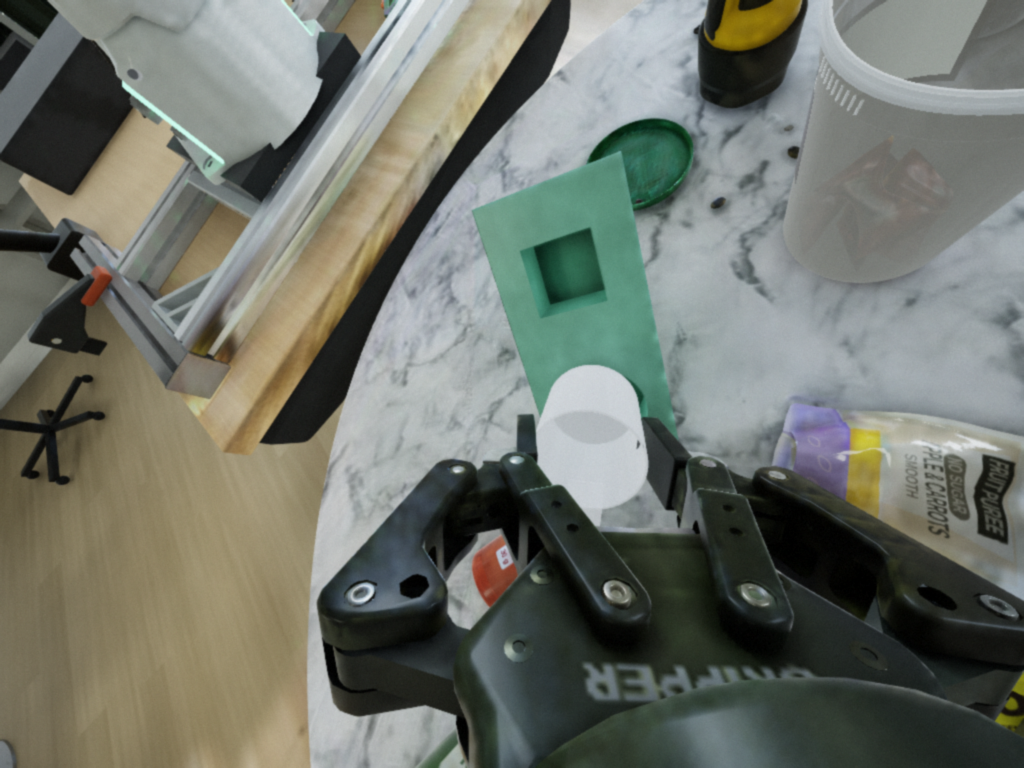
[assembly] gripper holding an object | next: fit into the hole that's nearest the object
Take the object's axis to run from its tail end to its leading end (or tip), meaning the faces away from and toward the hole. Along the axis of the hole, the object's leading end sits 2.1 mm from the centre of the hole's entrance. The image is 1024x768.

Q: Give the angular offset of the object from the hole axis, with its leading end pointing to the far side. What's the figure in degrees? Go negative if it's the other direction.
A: 1
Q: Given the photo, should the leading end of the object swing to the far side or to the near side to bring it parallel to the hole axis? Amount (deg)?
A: Near side, 1°
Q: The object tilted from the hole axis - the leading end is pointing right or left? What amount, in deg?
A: Left, 1°
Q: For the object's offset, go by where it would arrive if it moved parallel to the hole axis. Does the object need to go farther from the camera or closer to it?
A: Farther from the camera, by 4.1 mm.
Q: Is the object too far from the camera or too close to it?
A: Too close to the camera, by 4.1 mm.
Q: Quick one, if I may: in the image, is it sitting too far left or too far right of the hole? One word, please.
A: left
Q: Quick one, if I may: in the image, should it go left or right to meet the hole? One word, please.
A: right
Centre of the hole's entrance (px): x=600, y=412
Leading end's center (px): x=592, y=405
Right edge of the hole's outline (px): x=648, y=418
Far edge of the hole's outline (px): x=595, y=450
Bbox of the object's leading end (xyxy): [548, 364, 638, 443]
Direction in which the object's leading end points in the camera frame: [0.23, -0.40, 0.89]
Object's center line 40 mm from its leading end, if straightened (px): x=585, y=449
